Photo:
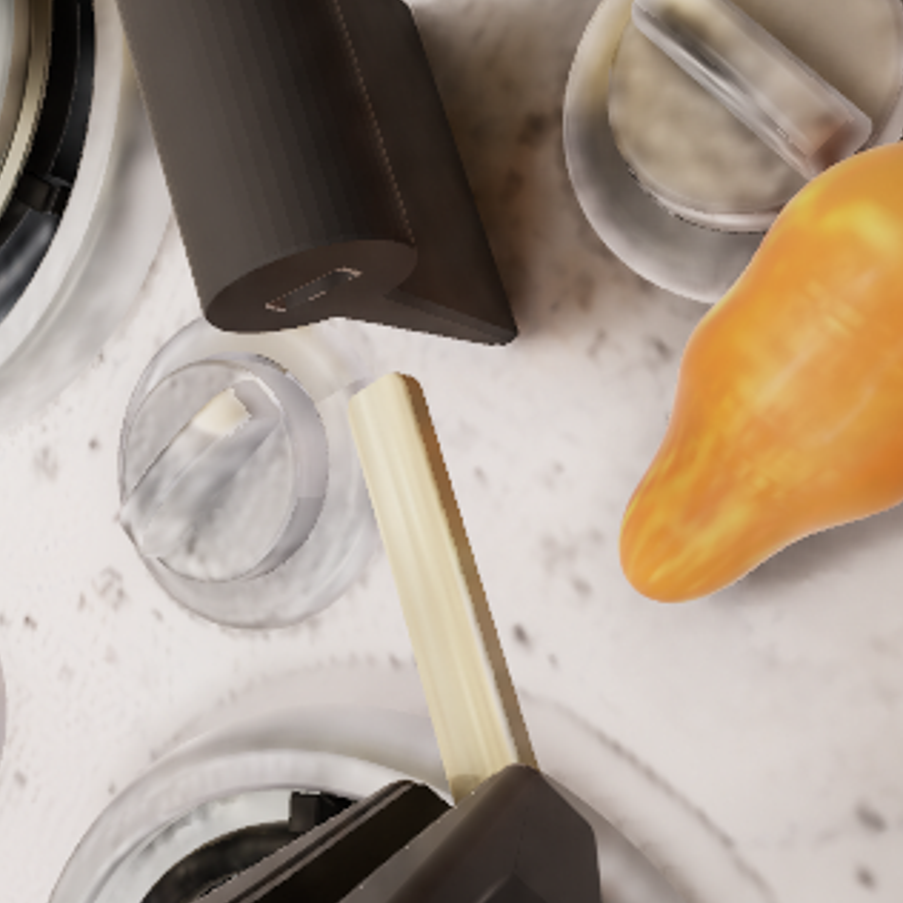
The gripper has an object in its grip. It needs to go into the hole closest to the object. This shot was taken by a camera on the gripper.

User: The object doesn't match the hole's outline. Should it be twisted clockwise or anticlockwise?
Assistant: clockwise

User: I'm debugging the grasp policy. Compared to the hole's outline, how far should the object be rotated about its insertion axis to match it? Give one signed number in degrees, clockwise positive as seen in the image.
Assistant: 10°

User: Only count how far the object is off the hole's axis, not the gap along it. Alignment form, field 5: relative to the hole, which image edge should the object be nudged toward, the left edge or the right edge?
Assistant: Left edge

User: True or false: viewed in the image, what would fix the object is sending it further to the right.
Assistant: False

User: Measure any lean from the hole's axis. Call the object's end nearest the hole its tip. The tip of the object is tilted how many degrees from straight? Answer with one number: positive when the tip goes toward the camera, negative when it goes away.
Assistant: -12°
